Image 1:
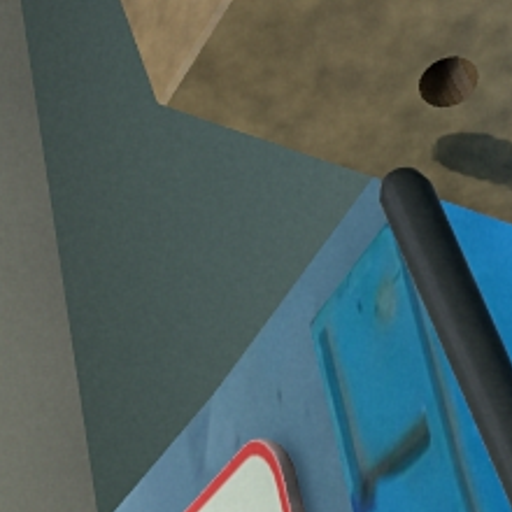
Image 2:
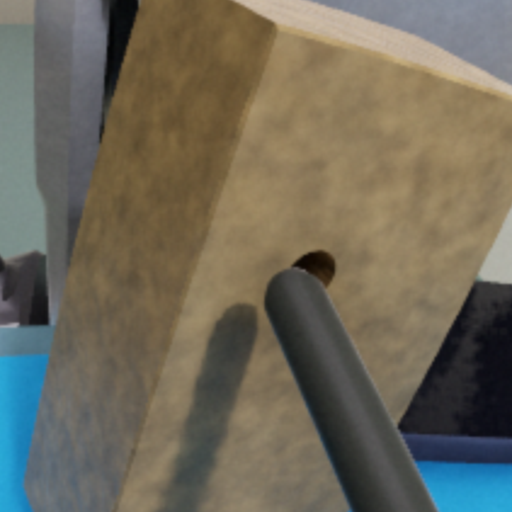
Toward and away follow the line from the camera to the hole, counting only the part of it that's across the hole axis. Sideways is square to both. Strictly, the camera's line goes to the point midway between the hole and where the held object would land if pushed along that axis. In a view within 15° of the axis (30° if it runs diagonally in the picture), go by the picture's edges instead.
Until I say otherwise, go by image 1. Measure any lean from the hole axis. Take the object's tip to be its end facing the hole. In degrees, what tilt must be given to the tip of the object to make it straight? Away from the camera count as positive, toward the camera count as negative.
+12°

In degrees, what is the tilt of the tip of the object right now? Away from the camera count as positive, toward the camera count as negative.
-12°

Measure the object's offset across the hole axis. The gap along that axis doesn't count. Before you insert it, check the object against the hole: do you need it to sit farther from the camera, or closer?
Closer

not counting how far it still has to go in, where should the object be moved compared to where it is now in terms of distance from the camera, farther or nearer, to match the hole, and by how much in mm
nearer, 2.4 mm

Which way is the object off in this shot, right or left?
It's off to the left.

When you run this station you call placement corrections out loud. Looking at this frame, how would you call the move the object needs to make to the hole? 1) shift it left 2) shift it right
2

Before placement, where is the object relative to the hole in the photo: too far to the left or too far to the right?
It's too far to the left.
